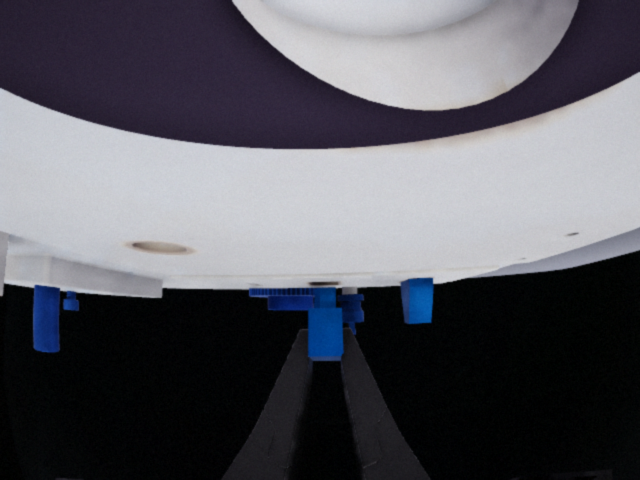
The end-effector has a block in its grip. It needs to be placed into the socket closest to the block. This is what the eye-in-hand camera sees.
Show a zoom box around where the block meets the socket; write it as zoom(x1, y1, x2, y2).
zoom(270, 270, 380, 380)
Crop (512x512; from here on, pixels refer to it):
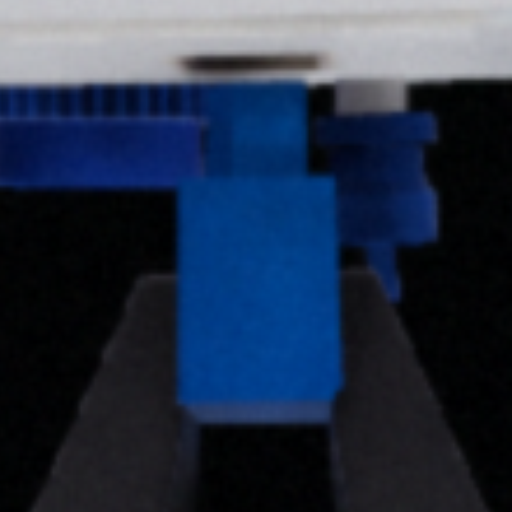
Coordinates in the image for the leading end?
[255, 110]
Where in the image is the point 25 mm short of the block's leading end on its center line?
[260, 403]
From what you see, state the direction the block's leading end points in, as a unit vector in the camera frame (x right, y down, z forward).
[-0.01, -0.89, 0.45]
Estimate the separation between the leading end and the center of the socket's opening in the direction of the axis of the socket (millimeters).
4.0 mm
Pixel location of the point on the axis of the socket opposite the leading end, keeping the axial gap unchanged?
[252, 110]
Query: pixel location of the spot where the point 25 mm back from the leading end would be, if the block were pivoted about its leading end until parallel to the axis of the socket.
[261, 400]
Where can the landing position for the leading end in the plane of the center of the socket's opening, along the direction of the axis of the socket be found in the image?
[254, 64]
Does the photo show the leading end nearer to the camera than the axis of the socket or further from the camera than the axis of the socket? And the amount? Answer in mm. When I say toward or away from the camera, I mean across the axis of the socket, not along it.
Hard to tell from this view: probably between 6.0 mm nearer and 17.0 mm further. A closer look or another angle would help.
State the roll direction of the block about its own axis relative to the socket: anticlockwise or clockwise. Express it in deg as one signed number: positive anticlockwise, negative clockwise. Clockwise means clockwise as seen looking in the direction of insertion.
-3.7
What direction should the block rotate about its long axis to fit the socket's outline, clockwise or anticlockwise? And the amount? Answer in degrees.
anticlockwise, 3.7 deg
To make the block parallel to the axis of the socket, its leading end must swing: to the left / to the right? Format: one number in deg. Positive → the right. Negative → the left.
-0.3
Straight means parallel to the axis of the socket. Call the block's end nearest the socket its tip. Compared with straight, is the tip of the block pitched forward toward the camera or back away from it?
The tip is pitched back away from the camera.
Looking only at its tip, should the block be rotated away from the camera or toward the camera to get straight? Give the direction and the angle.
Toward the camera, 14.4°
